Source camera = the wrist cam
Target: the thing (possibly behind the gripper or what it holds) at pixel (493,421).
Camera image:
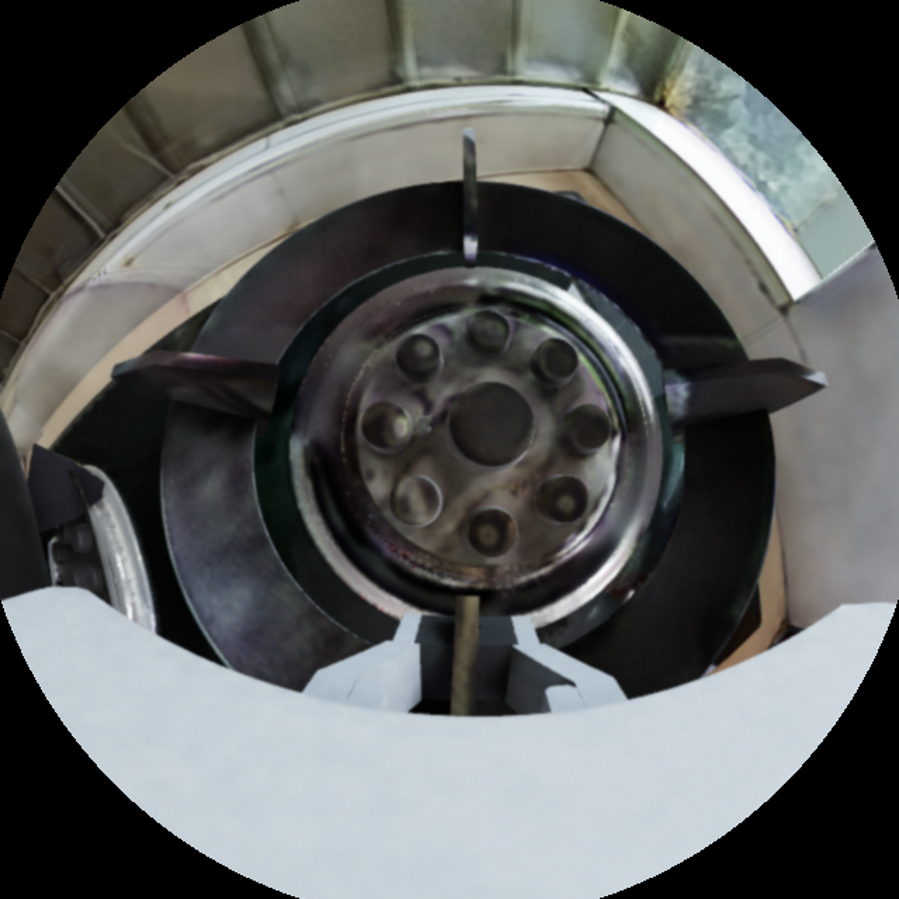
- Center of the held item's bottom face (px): (469, 432)
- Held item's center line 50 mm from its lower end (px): (471, 373)
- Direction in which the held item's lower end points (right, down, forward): [0.05, 0.28, 0.96]
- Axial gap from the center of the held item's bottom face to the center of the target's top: 14.3 mm
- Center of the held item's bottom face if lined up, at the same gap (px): (498, 413)
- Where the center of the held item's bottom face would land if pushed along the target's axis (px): (467, 438)
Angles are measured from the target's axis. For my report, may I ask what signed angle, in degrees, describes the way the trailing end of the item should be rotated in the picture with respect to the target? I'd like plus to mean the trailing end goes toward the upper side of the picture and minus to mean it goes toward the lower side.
-8°
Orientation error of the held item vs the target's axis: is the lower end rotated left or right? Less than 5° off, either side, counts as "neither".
neither
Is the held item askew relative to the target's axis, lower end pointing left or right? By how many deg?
Right, 3°
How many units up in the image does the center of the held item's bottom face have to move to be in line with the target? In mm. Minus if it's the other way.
8.6
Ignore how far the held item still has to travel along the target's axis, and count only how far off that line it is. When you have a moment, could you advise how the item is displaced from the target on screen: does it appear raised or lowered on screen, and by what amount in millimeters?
Lowered, 8.6 mm
